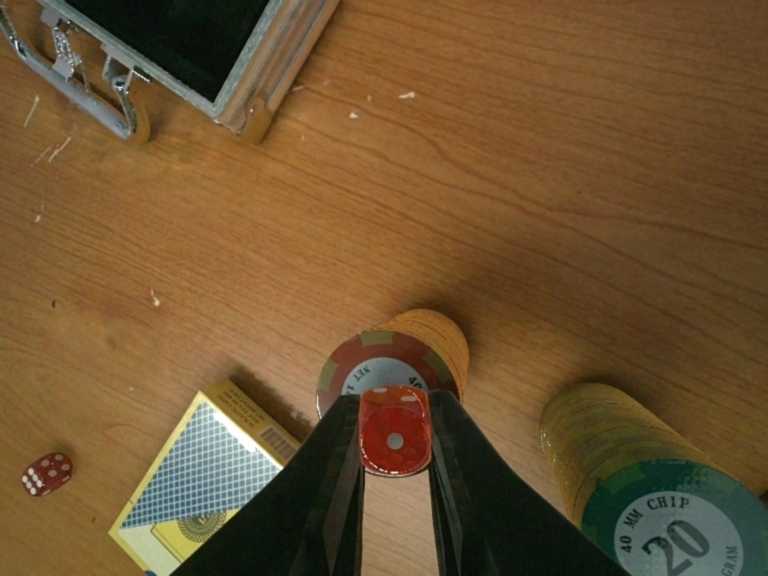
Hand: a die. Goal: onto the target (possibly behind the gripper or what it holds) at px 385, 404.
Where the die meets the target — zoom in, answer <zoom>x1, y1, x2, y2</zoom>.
<zoom>270, 270, 560, 560</zoom>
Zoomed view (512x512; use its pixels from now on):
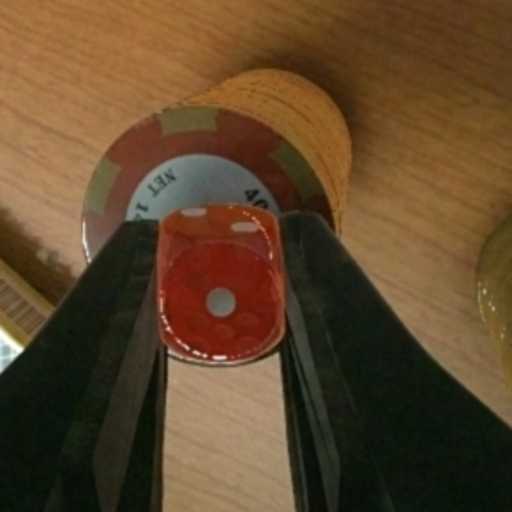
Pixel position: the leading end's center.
(219, 255)
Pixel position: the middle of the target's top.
(203, 237)
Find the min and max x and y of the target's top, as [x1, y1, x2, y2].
[81, 106, 337, 368]
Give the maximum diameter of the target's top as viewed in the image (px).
270 px
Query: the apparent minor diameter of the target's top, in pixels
247 px
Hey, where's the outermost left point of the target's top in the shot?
(80, 227)
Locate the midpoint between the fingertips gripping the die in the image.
(219, 251)
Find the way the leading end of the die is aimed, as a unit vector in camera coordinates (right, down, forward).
[0.02, -0.05, 1.00]
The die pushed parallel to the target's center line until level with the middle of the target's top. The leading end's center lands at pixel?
(222, 250)
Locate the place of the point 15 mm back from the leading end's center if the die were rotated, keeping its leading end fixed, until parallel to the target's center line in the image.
(193, 295)
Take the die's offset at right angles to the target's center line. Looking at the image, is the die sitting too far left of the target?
No
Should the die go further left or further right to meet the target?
left
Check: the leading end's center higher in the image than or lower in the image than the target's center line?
Lower
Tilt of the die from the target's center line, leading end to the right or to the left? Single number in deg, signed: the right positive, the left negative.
-13
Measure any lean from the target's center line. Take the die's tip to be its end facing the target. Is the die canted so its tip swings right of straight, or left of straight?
Left
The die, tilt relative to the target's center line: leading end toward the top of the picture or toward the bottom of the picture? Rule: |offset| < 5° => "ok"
ok
